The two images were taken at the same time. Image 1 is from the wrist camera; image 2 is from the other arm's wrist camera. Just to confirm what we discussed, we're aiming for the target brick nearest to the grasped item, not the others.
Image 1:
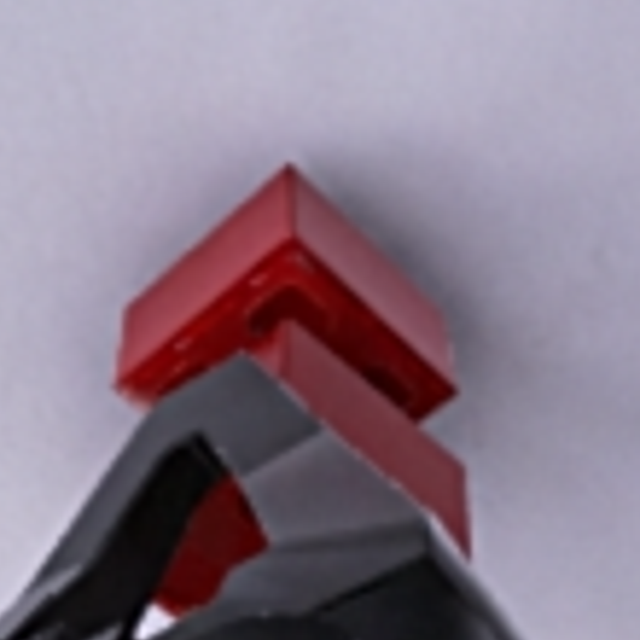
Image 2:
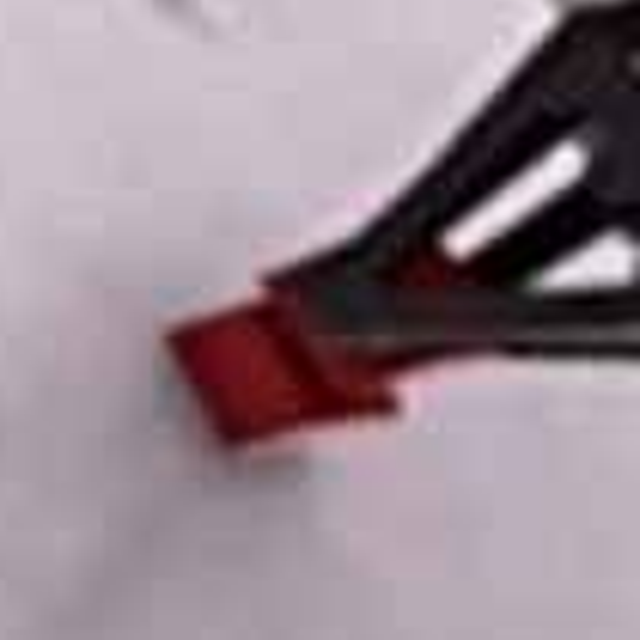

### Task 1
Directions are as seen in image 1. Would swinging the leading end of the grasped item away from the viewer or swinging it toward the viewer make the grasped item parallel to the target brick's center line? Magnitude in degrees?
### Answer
3 degrees away

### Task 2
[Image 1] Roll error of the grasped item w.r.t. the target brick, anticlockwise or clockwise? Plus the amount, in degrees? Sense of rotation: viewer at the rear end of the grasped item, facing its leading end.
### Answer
3 degrees anticlockwise

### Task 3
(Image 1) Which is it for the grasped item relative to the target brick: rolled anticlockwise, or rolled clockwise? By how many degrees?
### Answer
3 degrees anticlockwise

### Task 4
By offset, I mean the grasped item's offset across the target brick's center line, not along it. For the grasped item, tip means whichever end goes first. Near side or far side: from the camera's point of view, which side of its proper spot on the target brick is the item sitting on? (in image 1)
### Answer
Far side

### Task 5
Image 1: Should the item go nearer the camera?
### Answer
Yes
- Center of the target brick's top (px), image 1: (286, 399)
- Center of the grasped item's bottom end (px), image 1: (292, 465)
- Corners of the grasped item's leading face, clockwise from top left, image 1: (117, 462), (288, 316), (469, 468), (294, 592)
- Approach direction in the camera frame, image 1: [0.00, -0.63, 0.78]
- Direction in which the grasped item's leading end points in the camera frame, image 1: [0.06, -0.66, 0.74]
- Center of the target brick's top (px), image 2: (336, 355)
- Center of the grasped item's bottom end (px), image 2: (335, 332)
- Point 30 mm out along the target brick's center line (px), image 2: (497, 304)
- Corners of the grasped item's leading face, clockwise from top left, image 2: (251, 277), (331, 266), (420, 386), (340, 400)
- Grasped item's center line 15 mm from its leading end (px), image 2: (411, 301)
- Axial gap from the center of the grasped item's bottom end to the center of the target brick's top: 4.6 mm
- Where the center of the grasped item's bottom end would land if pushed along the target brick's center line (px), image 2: (312, 339)
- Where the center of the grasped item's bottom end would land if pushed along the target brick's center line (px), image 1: (291, 443)
